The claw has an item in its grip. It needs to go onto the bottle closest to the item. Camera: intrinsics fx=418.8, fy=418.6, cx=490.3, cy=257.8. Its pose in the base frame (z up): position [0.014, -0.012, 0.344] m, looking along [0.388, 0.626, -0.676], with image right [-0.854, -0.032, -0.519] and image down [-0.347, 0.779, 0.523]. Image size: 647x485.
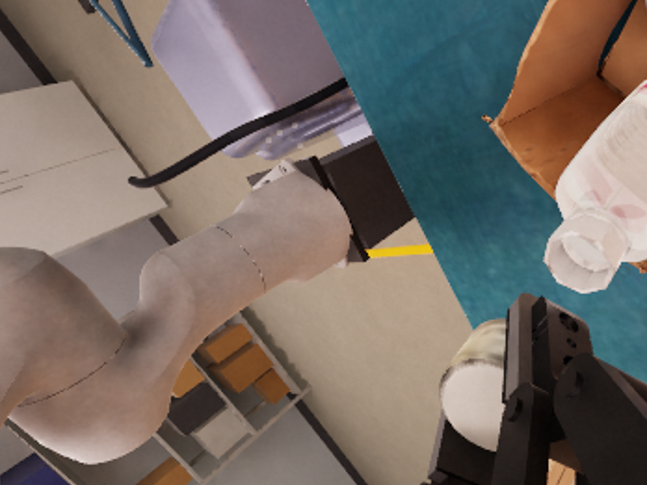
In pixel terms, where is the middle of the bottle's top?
(576, 263)
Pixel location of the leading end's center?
(512, 364)
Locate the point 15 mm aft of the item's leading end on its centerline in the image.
(496, 394)
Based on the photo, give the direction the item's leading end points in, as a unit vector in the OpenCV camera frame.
[0.35, -0.34, 0.87]
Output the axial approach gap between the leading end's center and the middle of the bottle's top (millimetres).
40 mm
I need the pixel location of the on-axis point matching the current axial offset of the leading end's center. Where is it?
(524, 337)
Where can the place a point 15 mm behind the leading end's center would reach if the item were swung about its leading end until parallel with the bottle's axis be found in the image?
(487, 400)
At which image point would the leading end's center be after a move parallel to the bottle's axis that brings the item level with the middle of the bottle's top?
(563, 290)
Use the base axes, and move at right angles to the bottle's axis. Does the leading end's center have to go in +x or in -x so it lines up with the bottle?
-x
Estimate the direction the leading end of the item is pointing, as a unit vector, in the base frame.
[0.16, 0.27, -0.95]
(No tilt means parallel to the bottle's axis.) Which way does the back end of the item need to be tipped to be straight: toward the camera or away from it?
The back end needs to be tipped away from the camera.
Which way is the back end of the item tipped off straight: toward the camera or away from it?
The back end is tipped toward the camera.
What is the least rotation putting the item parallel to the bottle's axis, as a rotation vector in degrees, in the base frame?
[-16, 9, 0]
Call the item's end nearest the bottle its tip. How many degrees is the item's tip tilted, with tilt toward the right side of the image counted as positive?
-4°
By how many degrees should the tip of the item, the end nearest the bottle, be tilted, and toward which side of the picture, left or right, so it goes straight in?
4° to the right
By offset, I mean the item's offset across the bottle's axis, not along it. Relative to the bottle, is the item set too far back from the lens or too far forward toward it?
Too far back from the lens, 15 mm.
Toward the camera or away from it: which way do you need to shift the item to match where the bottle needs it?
Toward
